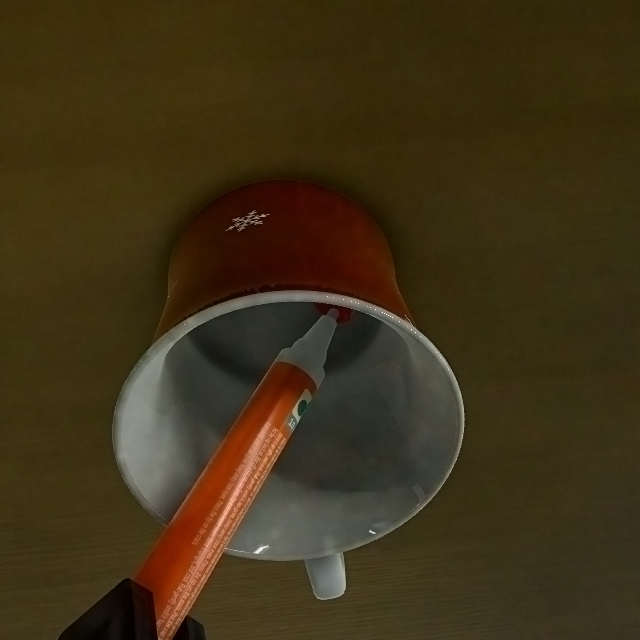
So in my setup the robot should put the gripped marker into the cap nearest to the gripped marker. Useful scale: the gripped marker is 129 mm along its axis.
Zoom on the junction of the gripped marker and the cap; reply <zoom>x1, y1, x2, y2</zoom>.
<zoom>290, 280, 390, 380</zoom>
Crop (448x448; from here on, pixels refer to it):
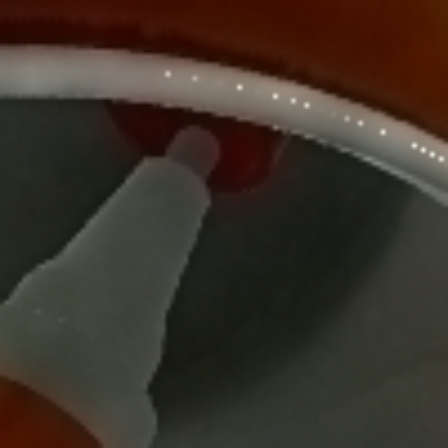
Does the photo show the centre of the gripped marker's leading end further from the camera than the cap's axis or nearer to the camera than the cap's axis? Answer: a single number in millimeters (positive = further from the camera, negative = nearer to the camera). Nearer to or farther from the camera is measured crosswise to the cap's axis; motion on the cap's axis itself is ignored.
-2.6
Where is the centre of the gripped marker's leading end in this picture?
(203, 137)
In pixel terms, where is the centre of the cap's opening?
(185, 126)
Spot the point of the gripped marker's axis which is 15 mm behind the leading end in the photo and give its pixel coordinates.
(116, 279)
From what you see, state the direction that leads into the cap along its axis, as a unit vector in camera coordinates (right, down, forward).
[0.48, -0.71, 0.52]
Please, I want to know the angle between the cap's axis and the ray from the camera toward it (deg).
57
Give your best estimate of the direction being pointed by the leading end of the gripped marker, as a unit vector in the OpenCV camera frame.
[0.45, -0.72, 0.53]
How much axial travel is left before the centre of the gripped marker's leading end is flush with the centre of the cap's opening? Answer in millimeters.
1.6 mm
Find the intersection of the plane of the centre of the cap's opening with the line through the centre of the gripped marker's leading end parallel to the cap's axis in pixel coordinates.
(212, 123)
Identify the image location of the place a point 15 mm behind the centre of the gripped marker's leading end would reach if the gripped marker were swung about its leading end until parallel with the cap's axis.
(109, 277)
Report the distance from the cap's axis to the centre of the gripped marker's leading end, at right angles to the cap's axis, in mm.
3.1
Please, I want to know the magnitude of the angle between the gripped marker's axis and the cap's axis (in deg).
2
